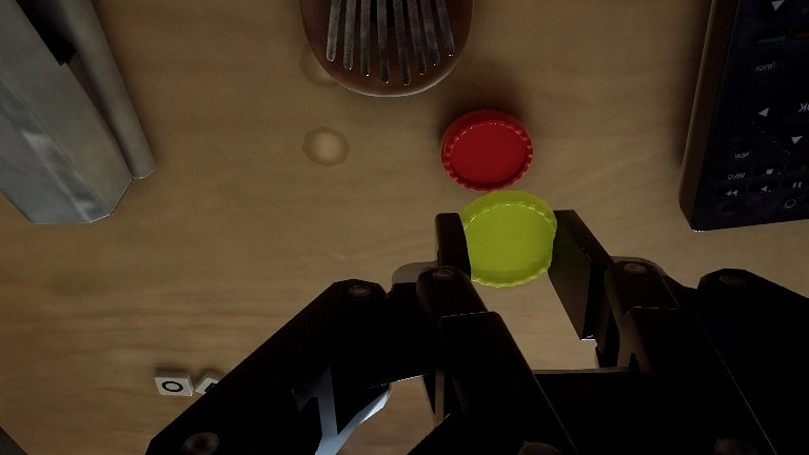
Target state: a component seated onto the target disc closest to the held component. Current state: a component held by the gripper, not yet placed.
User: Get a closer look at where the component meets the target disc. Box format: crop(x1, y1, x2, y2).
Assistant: crop(300, 30, 600, 330)
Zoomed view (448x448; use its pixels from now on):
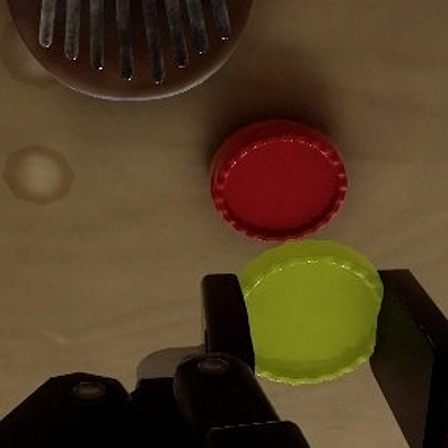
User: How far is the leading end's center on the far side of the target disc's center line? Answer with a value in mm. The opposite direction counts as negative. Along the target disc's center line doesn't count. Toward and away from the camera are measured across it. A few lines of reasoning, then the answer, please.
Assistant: Leading end at (303, 305), target disc at (281, 191)
Gap along the axis ≈ 44.7 mm
Pushed straight on, it lands at (281, 178)
Its miss has a component of 12.4 px closer to the camera
Scale that way ≈ 3.39 px/mm
Offset = 12.4 / 3.39 = 3.7 mm
Answer: -3.7
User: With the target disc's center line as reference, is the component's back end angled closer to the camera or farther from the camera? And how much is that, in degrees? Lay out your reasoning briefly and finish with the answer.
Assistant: Leading end at (303, 305)
10 mm back along its center line: (311, 336)
If it were straight, that would be at (310, 341)
The difference has a component of 4.1 px closer to the camera
At about 3.65 px/mm, that's 4.1 / 3.65 = 1.1 mm
Its back end leans asin(1.1 / 10) = 6° that way, so its leading end points farther from the camera
Answer: closer, 6°
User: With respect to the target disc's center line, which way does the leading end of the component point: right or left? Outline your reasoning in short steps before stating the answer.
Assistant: Leading end at (303, 305)
10 mm back along its center line: (311, 336)
If it were straight, that would be at (310, 341)
The difference has a component of 2.2 px right
At about 5.29 px/mm, that's 2.2 / 5.29 = 0.4 mm
Its back end leans asin(0.4 / 10) = 2° that way, so its leading end points left
Answer: left
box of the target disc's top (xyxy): [215, 134, 347, 242]
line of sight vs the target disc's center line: 36°
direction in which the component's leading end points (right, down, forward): [-0.01, -0.58, 0.82]
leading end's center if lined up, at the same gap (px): (303, 319)
